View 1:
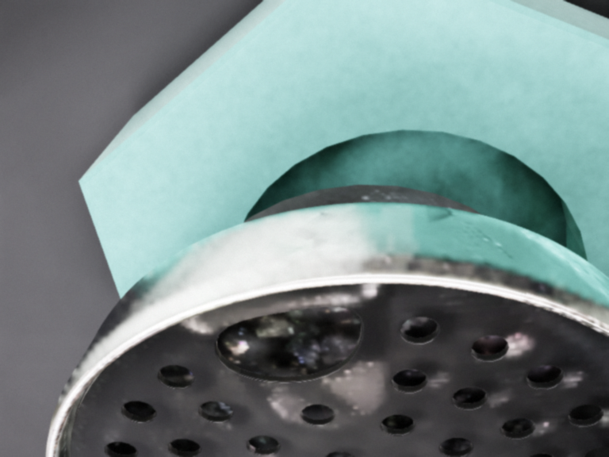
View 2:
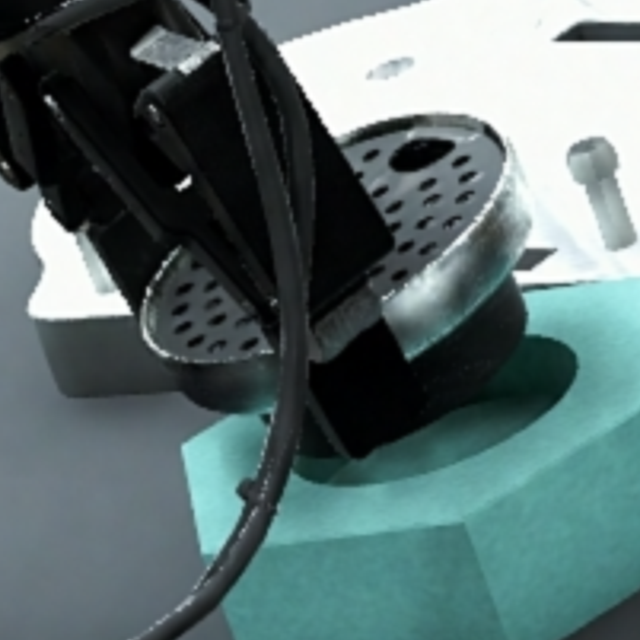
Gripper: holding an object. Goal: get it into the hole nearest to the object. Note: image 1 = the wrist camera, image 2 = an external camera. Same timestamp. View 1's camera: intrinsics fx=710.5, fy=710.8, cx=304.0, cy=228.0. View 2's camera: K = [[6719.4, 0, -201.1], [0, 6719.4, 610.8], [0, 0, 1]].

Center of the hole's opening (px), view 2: (431, 409)
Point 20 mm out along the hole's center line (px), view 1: (410, 363)
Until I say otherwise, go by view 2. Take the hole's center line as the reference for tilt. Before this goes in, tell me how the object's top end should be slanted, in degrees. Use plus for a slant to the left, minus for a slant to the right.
-8°
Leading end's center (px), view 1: (364, 324)
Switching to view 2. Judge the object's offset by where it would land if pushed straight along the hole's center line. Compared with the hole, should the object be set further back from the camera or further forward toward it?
Further forward
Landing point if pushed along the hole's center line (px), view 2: (412, 404)
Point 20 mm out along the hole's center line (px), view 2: (401, 328)
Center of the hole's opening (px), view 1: (404, 295)
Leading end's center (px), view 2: (400, 370)
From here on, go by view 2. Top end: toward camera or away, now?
toward
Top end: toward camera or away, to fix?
away
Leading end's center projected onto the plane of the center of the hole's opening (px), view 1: (364, 298)
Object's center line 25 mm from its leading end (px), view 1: (367, 441)
